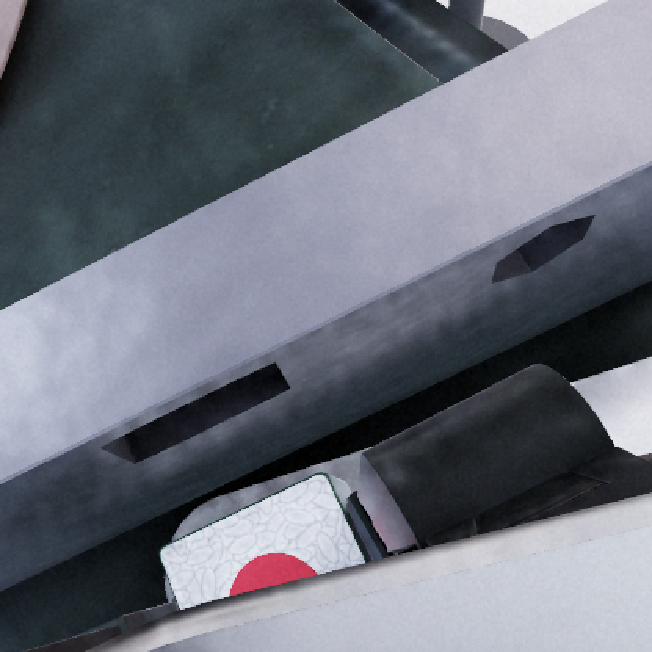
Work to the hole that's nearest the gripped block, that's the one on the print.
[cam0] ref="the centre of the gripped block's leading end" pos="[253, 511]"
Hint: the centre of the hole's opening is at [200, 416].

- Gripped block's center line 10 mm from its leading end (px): [273, 559]
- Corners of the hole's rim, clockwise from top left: [98, 447], [274, 361], [291, 388], [135, 464]
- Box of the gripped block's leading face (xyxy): [155, 468, 344, 548]
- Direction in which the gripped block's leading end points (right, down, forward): [-0.37, -0.86, 0.36]
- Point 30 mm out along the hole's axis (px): [261, 558]
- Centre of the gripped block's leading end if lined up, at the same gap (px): [241, 511]
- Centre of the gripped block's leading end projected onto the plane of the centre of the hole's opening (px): [213, 420]
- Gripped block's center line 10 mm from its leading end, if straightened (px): [274, 559]
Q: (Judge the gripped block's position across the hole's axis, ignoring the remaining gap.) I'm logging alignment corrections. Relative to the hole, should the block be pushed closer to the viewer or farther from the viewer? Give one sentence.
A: It should be pushed closer to the viewer.
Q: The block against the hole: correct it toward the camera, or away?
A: toward the camera
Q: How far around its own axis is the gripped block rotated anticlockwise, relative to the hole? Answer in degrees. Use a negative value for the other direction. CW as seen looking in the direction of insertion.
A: +6
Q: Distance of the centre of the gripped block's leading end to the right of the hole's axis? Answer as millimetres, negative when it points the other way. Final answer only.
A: +2.2
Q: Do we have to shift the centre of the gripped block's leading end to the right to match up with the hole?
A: No
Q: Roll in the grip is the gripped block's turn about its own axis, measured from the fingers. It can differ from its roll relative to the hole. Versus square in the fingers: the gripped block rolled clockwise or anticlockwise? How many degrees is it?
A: Anticlockwise, 5 degrees
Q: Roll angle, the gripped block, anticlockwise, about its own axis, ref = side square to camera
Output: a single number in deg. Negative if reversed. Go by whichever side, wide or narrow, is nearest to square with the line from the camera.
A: +14
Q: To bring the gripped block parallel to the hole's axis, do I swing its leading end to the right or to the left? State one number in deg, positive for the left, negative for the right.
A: +1
